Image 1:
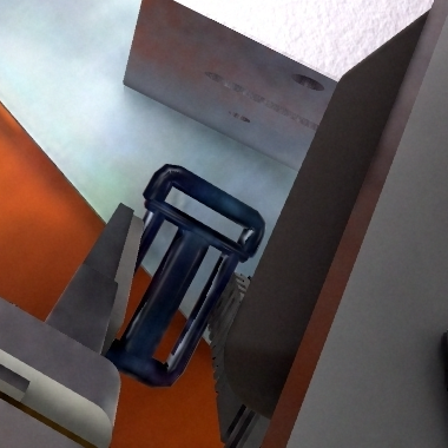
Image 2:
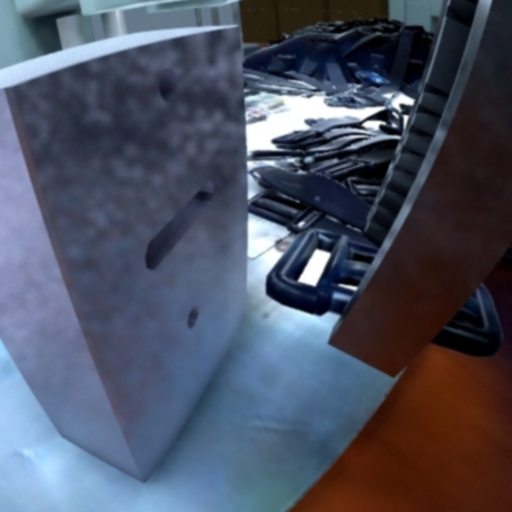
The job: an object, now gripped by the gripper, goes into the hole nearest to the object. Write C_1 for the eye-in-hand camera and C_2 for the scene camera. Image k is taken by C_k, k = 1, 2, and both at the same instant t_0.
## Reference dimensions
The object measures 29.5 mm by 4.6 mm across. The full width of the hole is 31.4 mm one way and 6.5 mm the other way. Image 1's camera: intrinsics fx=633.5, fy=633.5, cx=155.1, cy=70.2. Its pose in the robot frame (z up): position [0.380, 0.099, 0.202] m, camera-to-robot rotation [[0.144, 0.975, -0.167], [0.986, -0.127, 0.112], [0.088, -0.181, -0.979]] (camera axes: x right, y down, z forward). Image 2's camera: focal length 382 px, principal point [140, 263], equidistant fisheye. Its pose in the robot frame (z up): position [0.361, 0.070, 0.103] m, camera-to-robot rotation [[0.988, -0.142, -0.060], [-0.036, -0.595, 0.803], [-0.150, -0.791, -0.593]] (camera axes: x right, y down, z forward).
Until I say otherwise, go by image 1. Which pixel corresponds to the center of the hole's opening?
[266, 102]

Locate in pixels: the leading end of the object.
[218, 188]

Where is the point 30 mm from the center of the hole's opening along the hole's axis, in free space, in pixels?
[211, 224]

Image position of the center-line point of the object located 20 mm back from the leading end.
[176, 269]

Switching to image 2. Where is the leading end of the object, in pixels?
[283, 256]

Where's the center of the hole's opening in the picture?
[184, 220]

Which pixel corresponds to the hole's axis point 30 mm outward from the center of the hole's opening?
[326, 250]

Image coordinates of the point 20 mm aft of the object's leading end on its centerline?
[383, 284]

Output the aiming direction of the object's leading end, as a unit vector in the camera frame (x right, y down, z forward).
[-0.81, -0.26, 0.53]

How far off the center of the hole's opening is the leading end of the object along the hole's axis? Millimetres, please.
22 mm

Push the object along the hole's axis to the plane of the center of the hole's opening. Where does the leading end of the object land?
[182, 234]

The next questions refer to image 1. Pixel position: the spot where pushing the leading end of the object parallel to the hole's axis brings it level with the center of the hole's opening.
[258, 101]

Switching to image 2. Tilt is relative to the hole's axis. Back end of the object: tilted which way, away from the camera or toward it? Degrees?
Toward the camera, 2°

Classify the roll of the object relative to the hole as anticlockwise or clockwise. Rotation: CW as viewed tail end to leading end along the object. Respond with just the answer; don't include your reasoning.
clockwise

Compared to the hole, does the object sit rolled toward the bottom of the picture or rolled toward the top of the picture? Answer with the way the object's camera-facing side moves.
up

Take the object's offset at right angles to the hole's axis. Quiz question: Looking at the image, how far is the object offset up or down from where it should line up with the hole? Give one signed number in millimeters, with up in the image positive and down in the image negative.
-3 mm

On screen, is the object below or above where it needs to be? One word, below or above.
below

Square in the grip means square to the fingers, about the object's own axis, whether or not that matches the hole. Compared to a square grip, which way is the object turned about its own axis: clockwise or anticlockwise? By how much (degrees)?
clockwise, 12°

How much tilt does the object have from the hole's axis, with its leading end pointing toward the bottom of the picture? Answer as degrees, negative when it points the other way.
-2

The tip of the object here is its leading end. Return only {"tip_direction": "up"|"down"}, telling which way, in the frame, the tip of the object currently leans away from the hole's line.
{"tip_direction": "up"}
